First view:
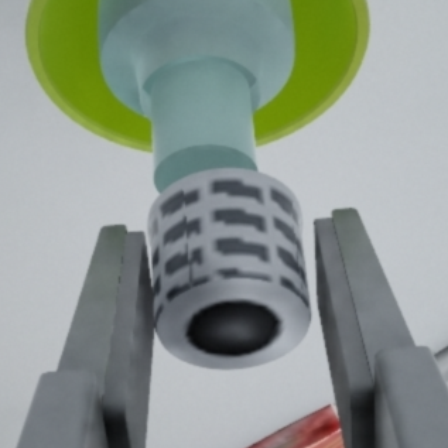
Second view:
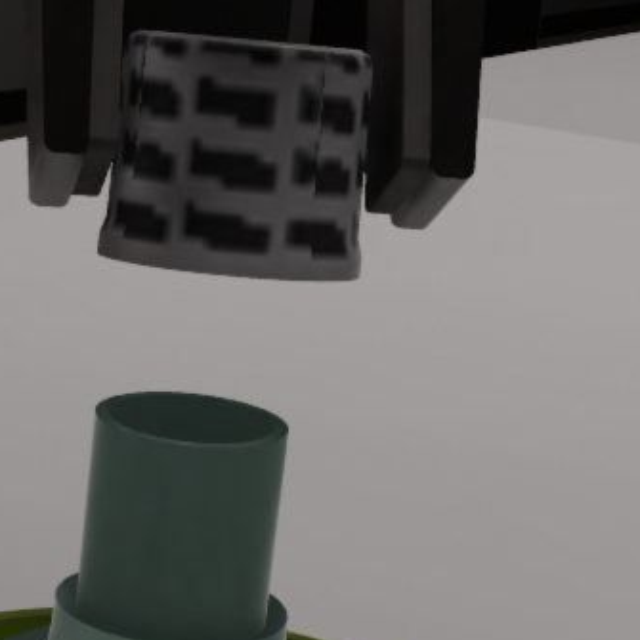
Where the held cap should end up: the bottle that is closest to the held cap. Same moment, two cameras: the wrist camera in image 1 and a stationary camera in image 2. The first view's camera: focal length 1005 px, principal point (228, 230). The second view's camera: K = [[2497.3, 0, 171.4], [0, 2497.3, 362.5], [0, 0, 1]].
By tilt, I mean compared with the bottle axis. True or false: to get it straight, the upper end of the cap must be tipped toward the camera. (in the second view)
True

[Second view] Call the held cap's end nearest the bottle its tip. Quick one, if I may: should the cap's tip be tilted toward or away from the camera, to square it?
Away

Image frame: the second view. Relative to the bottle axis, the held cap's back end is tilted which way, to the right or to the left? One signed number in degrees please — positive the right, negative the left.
-1

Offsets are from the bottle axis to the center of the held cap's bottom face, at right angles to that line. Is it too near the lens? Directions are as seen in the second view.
No

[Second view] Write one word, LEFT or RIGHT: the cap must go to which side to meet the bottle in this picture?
LEFT
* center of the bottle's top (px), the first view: (206, 178)
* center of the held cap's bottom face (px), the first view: (224, 222)
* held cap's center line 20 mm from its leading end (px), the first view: (232, 313)
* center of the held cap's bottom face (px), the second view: (228, 264)
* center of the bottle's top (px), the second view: (192, 418)
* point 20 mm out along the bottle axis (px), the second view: (211, 227)
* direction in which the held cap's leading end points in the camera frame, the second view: [-0.09, 0.99, 0.13]
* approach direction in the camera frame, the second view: [-0.10, 0.96, 0.24]
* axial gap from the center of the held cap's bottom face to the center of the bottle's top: 15.0 mm
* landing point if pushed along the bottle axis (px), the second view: (213, 403)
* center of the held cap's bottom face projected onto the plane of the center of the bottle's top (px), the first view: (220, 156)
